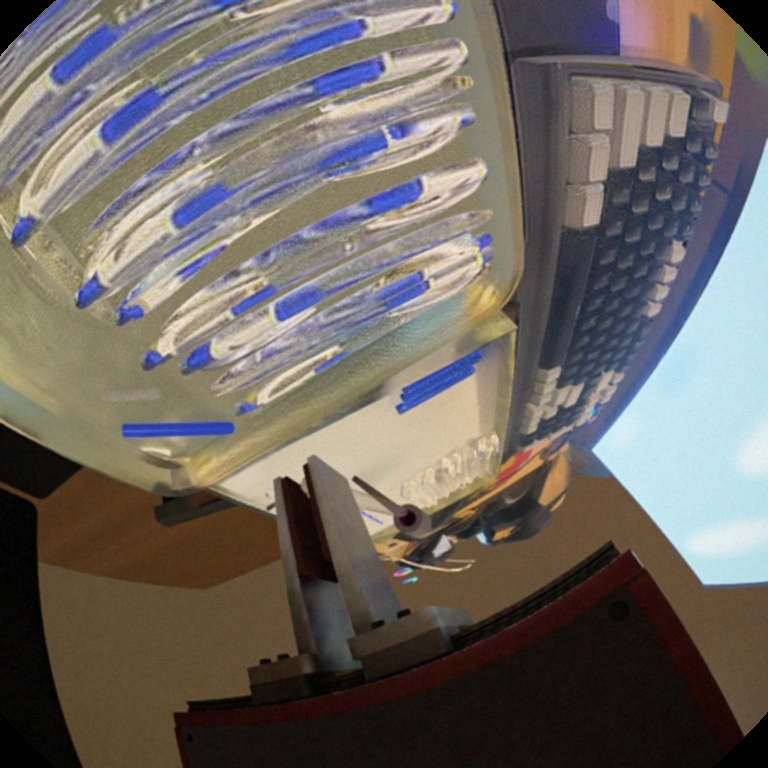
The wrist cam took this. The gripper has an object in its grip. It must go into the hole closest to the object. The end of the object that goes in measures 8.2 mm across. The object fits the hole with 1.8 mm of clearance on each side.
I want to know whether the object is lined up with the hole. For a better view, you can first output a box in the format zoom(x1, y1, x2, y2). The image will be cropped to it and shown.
zoom(360, 470, 460, 570)
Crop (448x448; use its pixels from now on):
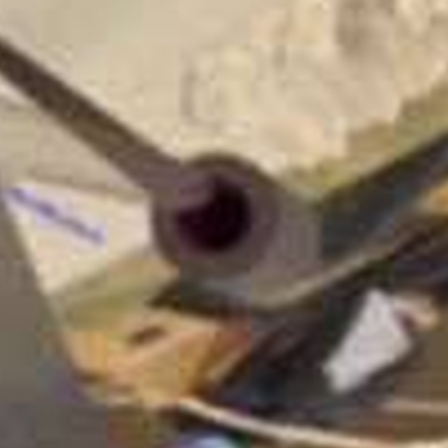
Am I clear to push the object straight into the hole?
No. Tilt the object's back end 4.1 degrees right and 3.1 degrees up in the image, pivoting on its leading end. Move the object 0.001 m right and 0.004 m down in the image. Then push it straight in.
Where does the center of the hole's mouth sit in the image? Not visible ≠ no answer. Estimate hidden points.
(213, 216)
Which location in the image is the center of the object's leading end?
(202, 190)
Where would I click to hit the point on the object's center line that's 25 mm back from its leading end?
(151, 176)
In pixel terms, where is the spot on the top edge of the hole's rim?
(212, 180)
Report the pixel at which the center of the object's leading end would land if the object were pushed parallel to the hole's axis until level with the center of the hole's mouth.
(205, 192)
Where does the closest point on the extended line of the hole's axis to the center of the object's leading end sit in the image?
(210, 214)
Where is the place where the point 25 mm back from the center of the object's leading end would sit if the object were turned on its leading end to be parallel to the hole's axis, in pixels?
(162, 167)
